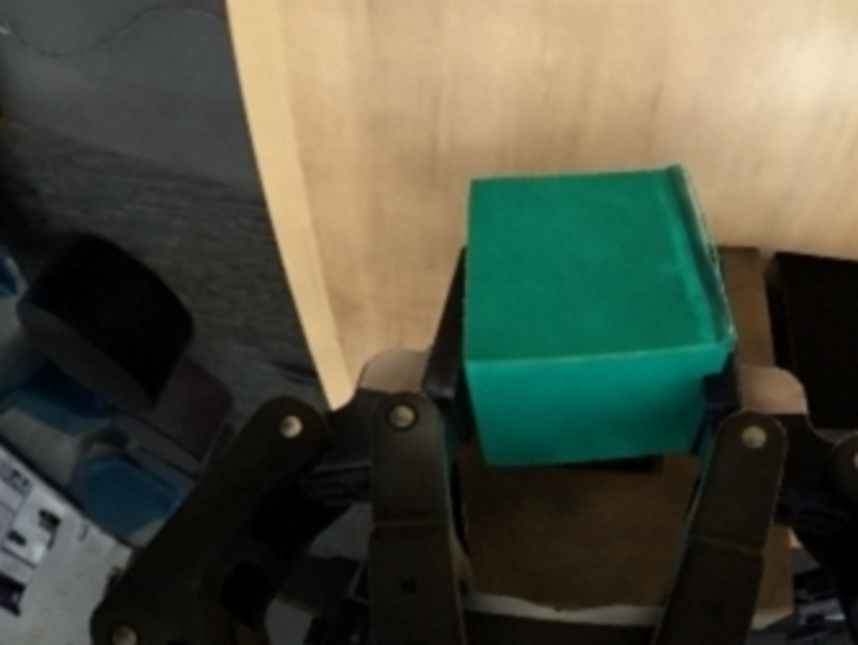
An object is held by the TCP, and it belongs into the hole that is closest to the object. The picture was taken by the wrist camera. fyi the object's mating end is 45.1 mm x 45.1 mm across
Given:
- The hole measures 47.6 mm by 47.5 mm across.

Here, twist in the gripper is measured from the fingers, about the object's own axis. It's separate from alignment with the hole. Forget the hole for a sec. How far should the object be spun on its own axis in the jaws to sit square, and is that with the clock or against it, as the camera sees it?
9 degrees with the clock
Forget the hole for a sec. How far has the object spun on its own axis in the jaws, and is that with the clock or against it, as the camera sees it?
9 degrees against the clock
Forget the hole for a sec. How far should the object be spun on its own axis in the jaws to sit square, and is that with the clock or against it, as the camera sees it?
9 degrees with the clock
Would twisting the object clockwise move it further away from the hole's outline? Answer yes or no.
No
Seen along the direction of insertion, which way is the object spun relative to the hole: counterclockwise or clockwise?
It's spun counterclockwise.
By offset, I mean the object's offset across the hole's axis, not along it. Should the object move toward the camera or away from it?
away
